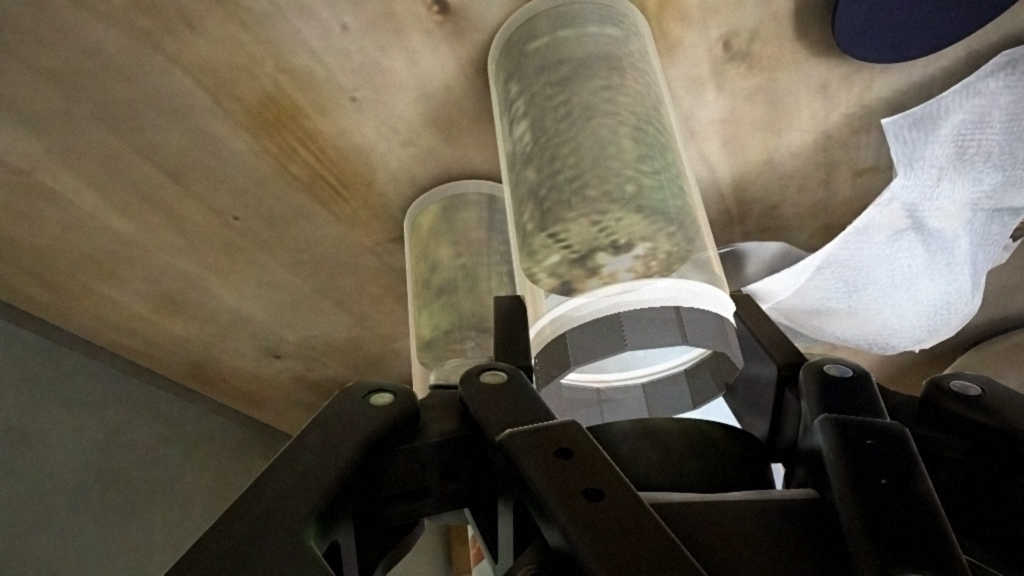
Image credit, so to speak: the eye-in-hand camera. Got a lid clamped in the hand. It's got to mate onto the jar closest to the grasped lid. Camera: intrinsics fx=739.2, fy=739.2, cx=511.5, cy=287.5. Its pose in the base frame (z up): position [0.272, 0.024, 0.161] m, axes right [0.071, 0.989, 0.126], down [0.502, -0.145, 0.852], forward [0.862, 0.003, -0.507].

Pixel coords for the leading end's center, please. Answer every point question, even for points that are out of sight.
(639, 470)
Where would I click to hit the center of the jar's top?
(640, 391)
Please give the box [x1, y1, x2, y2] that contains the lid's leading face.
[514, 416, 768, 511]
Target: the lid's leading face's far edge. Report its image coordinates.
(648, 509)
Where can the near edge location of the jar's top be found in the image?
(632, 349)
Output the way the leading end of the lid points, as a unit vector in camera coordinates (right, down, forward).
[-0.03, -0.82, 0.57]
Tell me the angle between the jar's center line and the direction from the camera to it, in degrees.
69
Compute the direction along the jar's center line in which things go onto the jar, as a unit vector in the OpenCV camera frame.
[-0.13, -0.85, 0.51]
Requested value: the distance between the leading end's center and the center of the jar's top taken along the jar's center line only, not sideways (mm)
17
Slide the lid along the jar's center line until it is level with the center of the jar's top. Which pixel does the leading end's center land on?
(622, 394)
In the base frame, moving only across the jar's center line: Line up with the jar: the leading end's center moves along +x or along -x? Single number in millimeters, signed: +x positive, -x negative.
0
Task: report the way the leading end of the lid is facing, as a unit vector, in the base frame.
[0.08, 0.09, -0.99]
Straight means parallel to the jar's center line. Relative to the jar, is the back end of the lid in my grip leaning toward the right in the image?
No
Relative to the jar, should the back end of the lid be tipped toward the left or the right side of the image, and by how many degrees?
Toward the right side, 5 degrees
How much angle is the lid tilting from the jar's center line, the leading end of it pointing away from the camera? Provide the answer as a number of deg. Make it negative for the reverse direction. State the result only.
5
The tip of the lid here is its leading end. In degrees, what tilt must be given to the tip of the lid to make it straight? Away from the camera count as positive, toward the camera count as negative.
-5°
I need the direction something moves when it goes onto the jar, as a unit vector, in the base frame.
[0.00, 0.00, -1.00]
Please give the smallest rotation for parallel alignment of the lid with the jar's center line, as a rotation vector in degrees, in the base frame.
[-5, 5, 0]
